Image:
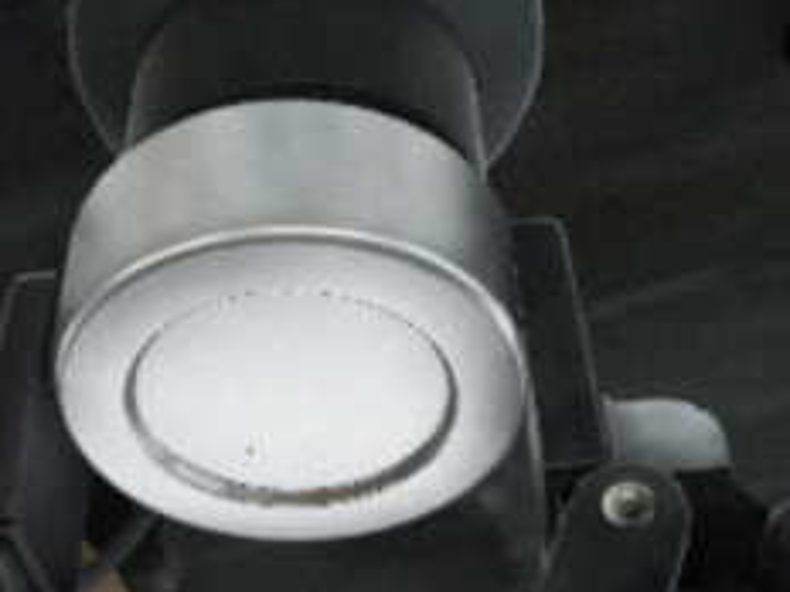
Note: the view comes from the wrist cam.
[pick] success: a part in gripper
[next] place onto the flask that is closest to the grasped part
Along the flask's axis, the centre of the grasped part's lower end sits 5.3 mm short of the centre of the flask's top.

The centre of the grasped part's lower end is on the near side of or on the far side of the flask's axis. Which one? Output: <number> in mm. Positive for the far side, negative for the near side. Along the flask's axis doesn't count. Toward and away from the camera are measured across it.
2
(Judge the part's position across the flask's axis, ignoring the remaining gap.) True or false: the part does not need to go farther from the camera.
True
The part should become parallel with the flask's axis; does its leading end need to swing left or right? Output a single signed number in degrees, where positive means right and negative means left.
0
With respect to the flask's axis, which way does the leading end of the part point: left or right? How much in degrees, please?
0°
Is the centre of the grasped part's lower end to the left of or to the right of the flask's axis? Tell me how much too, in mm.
left, 1 mm
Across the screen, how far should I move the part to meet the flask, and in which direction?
1 mm to the right
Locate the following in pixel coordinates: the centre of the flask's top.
(302, 234)
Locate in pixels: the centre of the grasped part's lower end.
(293, 275)
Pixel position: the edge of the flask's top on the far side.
(299, 363)
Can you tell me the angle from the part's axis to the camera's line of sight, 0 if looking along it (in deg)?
45°
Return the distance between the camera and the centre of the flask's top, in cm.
17.3 cm
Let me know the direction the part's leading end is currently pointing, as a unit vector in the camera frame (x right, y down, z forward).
[0.03, -0.74, 0.67]
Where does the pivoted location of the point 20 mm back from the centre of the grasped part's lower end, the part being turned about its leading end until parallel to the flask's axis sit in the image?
(290, 395)
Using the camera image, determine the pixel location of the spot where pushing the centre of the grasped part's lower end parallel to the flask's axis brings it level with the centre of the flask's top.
(294, 247)
